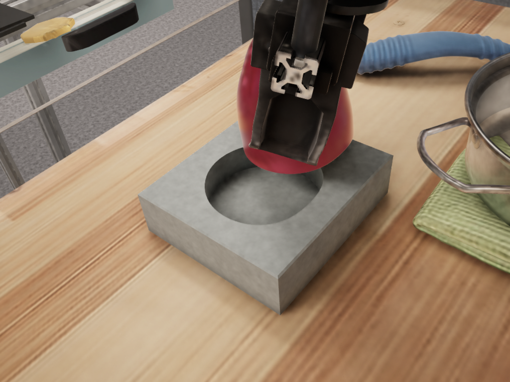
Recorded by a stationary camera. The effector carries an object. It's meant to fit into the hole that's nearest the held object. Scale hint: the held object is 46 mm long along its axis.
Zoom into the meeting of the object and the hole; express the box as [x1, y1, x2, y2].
[140, 0, 430, 290]
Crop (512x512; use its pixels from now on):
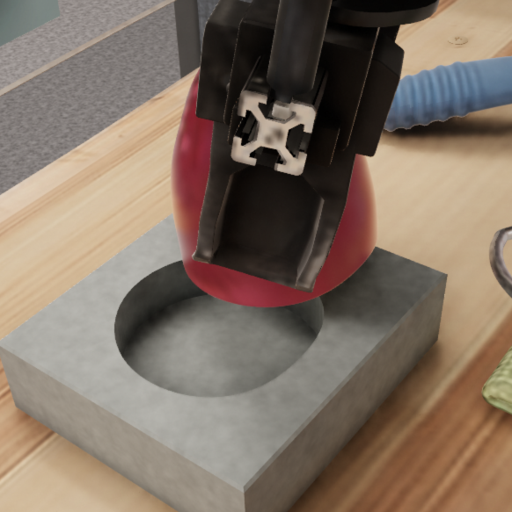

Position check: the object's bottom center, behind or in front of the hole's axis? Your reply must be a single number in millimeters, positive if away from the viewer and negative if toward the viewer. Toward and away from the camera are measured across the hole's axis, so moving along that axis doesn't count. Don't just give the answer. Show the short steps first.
Bottom at (278, 245), hole at (218, 319)
Gap along the axis ≈ 5.5 mm
Pushed straight in, it lands at (279, 266)
Its miss has a component of 50.2 px away from the viewer
Scale that way ≈ 3.06 px/mm
Offset = 50.2 / 3.06 = 16.4 mm
Answer: 16.4

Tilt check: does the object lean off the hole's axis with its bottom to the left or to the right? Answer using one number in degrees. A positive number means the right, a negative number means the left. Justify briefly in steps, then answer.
Bottom at (278, 245)
10 mm back along its center line: (274, 205)
If it were straight, that would be at (278, 206)
The difference has a component of 4.2 px to the left
At about 4.9 px/mm, that's 4.2 / 4.9 = 0.9 mm
Its tail end leans asin(0.9 / 10) = 5° that way, so its bottom points to the right
Answer: 5

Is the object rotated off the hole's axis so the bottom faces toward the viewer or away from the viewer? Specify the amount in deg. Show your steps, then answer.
Bottom at (278, 245)
10 mm back along its center line: (274, 205)
If it were straight, that would be at (278, 206)
The difference has a component of 1.4 px away from the viewer
At about 2.8 px/mm, that's 1.4 / 2.8 = 0.5 mm
Its tail end leans asin(0.5 / 10) = 3° that way, so its bottom points toward the viewer
Answer: 3° toward

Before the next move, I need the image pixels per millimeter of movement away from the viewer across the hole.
3.3

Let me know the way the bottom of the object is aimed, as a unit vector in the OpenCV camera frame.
[0.15, 0.76, 0.63]

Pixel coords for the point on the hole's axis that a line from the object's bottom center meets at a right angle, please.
(216, 298)

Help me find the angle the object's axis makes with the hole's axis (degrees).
6
